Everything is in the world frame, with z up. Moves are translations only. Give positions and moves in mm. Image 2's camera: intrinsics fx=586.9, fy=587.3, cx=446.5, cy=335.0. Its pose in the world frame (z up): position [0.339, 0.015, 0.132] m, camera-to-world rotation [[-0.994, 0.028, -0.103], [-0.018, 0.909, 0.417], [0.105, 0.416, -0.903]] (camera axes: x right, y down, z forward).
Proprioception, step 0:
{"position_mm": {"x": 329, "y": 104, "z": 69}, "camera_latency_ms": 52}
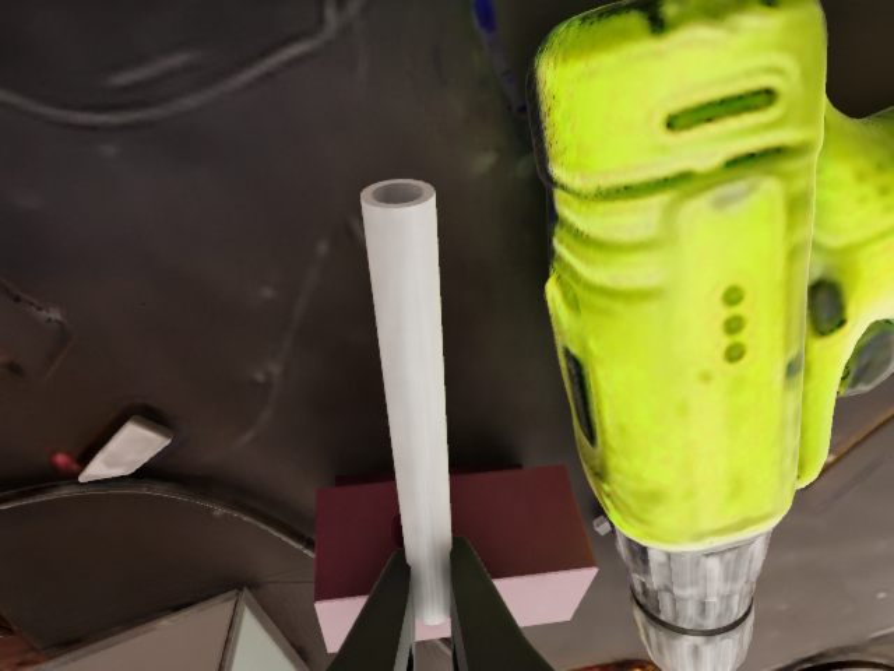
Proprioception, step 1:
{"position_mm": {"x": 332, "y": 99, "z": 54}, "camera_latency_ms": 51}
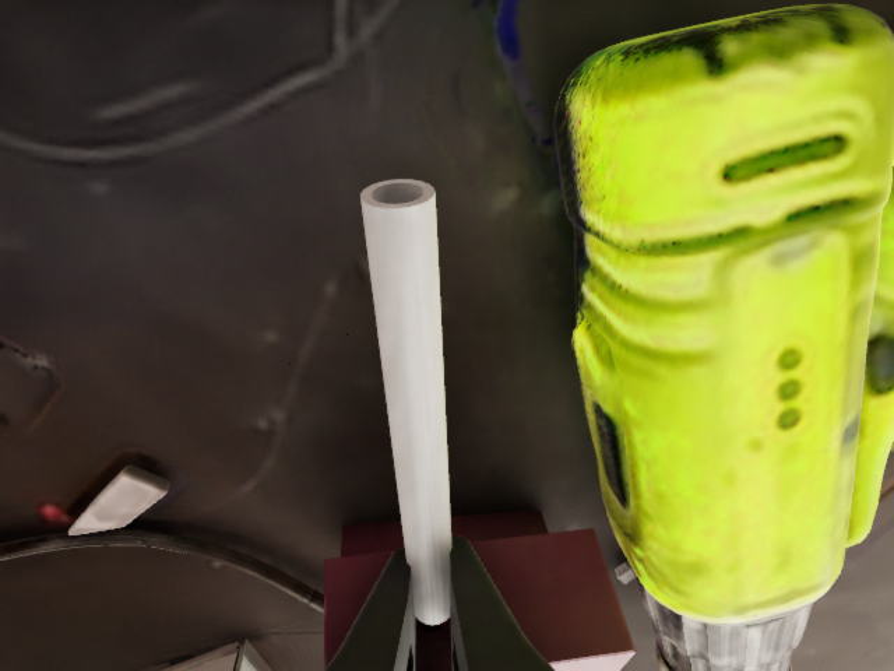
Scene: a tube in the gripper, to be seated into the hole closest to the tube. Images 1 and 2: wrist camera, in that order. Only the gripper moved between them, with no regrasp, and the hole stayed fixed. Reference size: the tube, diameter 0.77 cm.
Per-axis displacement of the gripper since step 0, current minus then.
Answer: {"x": 3, "y": -5, "z": -15}
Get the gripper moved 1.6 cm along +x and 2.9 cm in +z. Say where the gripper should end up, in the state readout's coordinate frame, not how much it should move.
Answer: {"x": 348, "y": 99, "z": 83}
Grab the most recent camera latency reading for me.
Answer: 51 ms
